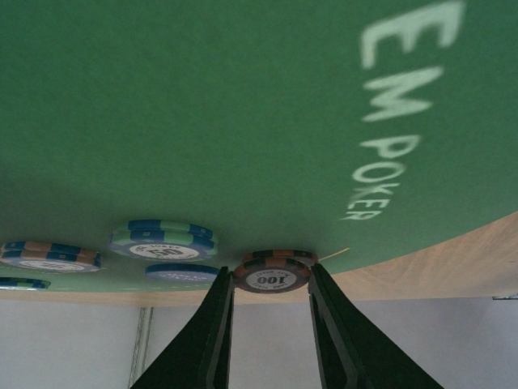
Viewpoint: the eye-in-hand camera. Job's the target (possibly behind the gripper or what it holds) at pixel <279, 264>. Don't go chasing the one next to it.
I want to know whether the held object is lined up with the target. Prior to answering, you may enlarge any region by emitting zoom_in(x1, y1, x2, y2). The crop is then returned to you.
zoom_in(170, 170, 360, 360)
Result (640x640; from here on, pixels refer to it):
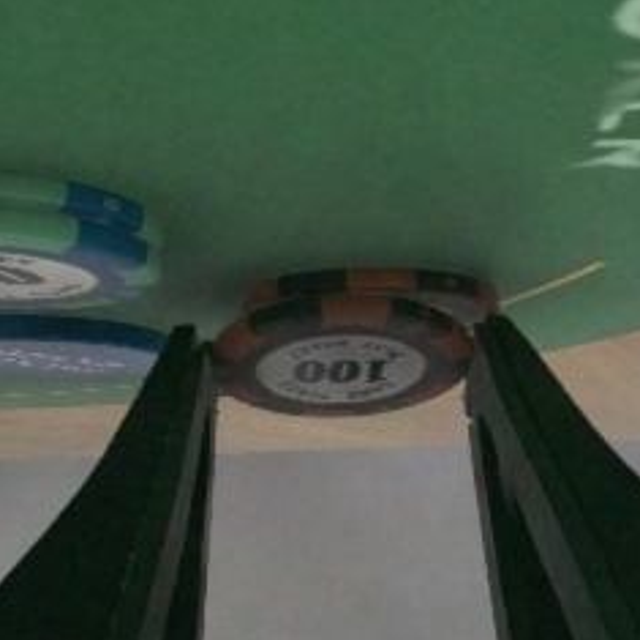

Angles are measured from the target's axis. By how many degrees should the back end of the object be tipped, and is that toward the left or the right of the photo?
2°, toward the left.

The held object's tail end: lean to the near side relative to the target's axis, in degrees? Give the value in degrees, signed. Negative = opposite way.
15

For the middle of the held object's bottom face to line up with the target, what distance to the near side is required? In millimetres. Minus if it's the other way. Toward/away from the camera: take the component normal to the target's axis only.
-0.5
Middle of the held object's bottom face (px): [340, 351]
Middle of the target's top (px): [369, 317]
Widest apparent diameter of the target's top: 256 px
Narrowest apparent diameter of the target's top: 50 px
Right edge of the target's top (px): [500, 315]
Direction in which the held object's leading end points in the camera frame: [-0.02, -0.77, 0.64]
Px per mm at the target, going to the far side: 1.2
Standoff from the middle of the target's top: 5.2 mm
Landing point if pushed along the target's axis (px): [339, 316]
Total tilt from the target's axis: 15°
